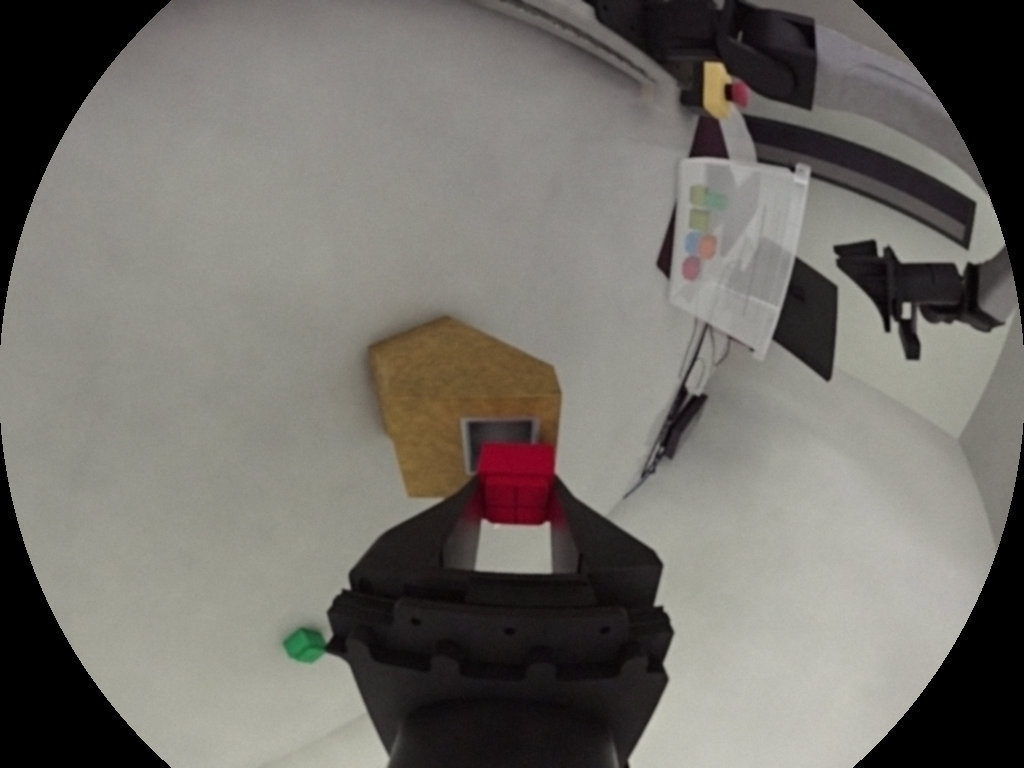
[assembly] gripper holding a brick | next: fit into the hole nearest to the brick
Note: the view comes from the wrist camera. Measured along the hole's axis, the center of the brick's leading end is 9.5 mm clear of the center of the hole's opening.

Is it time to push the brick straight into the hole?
No. Swing the brick's rear end 5° right and 2° farther from the camera, pivoting on its leading end. Move the brick 7.9 mm left and 6.1 mm closer to the camera. Then guide it straight in.
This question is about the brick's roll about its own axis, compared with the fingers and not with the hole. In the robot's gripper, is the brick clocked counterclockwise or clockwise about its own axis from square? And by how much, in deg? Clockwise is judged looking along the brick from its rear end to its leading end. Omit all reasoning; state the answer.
0°
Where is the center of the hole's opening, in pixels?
(500, 447)
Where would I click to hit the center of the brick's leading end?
(518, 469)
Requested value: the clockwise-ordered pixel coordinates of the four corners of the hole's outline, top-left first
(464, 421), (535, 420), (533, 470), (469, 472)
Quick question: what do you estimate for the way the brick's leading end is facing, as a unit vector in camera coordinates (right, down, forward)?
[0.06, -0.48, 0.88]
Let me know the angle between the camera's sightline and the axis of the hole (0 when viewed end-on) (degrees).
41°
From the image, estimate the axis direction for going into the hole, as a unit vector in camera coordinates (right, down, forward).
[-0.04, -0.50, 0.86]
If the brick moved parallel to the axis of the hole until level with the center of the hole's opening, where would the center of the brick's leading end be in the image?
(517, 456)
